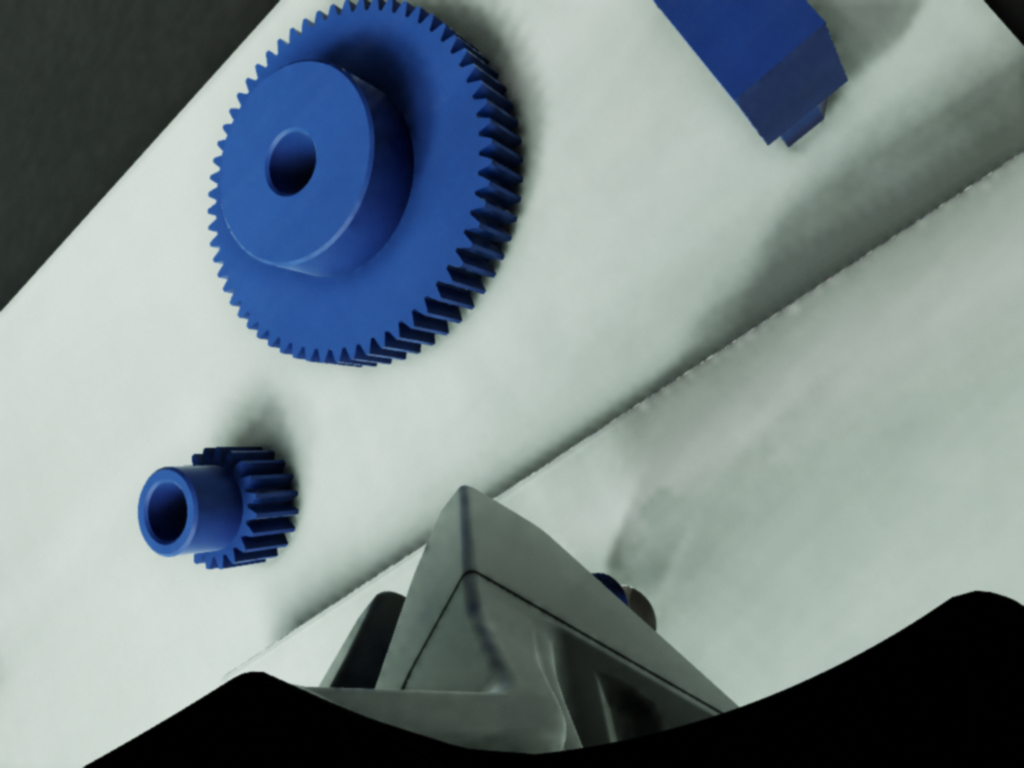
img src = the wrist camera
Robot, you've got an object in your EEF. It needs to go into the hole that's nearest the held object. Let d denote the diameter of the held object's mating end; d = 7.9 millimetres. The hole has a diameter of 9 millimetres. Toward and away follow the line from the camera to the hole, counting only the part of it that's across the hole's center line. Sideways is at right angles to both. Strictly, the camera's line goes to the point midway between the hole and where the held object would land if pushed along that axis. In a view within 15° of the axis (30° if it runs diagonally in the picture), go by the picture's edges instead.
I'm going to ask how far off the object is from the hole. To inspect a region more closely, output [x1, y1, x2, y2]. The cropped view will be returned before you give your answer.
[550, 490, 770, 710]
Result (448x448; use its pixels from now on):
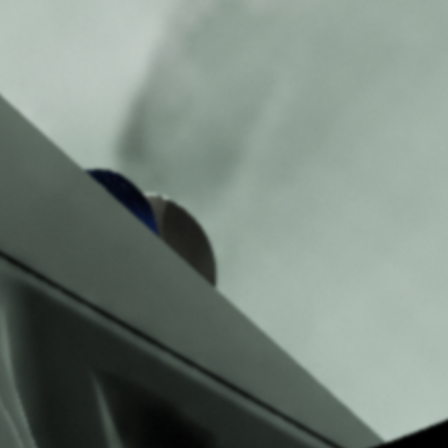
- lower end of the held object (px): (102, 234)
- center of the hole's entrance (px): (147, 266)
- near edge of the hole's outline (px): (207, 240)
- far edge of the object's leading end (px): (51, 258)
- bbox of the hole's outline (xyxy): [82, 195, 214, 339]
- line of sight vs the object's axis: 30 degrees
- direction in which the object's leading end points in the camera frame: [0.58, 0.16, 0.80]
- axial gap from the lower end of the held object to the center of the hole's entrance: 5.1 mm
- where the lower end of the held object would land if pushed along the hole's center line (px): (134, 221)
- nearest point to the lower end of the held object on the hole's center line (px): (115, 282)
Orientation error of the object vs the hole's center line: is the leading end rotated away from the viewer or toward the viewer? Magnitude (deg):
3 degrees toward
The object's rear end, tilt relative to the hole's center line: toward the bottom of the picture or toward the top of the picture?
up
